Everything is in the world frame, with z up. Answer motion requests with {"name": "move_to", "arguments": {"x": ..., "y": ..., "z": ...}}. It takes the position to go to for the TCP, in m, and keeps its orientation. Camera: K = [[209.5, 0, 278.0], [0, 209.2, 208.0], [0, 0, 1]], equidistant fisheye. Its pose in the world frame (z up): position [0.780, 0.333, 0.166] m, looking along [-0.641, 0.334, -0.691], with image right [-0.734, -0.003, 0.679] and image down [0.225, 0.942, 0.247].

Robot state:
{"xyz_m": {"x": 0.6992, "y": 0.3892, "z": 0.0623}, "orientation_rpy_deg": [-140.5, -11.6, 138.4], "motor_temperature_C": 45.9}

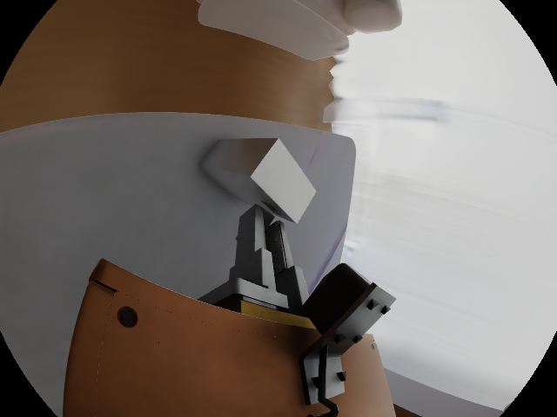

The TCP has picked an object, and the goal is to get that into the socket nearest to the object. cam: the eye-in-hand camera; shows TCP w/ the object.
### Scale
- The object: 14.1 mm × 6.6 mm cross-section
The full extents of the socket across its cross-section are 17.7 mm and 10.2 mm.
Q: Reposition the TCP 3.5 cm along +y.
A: {"name": "move_to", "arguments": {"x": 0.6992, "y": 0.4242, "z": 0.0623}}
